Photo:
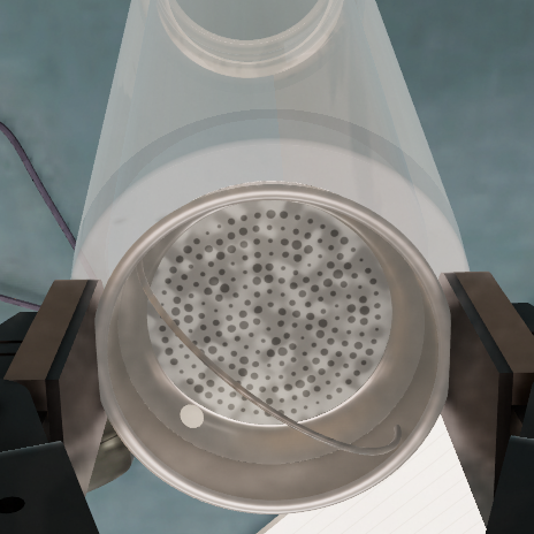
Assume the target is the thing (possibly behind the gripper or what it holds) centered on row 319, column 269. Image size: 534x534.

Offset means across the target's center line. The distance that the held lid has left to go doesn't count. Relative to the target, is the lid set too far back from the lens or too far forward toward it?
Too far forward toward the lens, 6 mm.
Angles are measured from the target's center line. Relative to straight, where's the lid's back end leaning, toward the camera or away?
It's leaning toward the camera.
